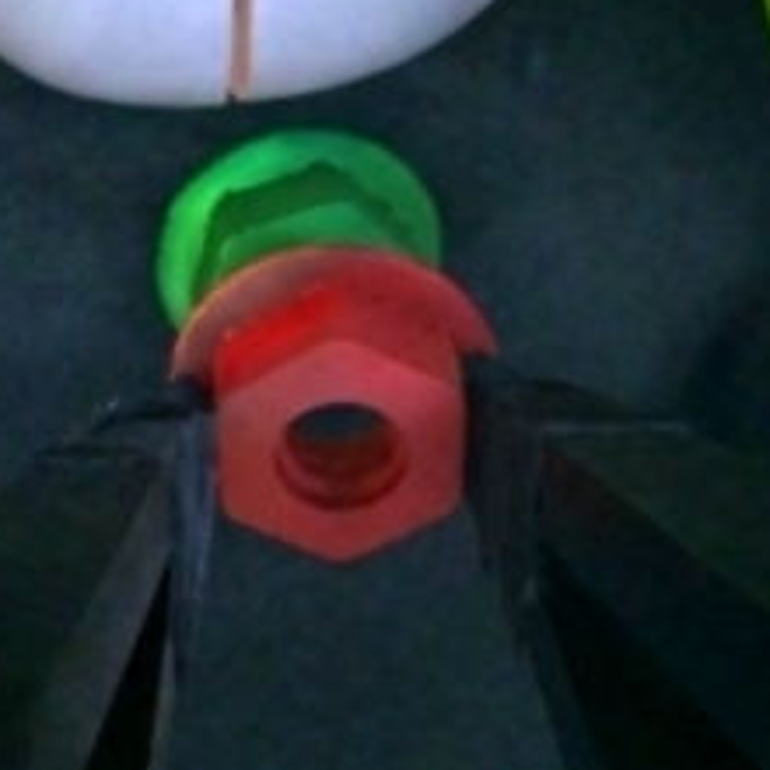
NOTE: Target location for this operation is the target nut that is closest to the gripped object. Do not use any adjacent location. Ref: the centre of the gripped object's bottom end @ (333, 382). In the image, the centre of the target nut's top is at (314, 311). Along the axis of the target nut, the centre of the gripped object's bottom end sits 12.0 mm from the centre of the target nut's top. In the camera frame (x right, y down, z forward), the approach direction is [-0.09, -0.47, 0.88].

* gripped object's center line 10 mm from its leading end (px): (338, 439)
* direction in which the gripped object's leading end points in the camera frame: [0.02, -0.50, 0.87]
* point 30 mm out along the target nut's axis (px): (366, 468)
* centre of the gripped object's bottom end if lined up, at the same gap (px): (333, 367)
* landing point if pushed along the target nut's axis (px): (315, 326)
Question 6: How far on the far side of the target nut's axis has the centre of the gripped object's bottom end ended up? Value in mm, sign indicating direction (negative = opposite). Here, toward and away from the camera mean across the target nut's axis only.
2
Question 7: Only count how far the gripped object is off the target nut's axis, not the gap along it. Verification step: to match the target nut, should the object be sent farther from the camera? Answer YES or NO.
NO
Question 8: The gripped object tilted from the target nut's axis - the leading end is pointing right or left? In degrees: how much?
right, 7°
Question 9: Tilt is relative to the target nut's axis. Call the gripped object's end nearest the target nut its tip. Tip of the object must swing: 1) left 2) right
1
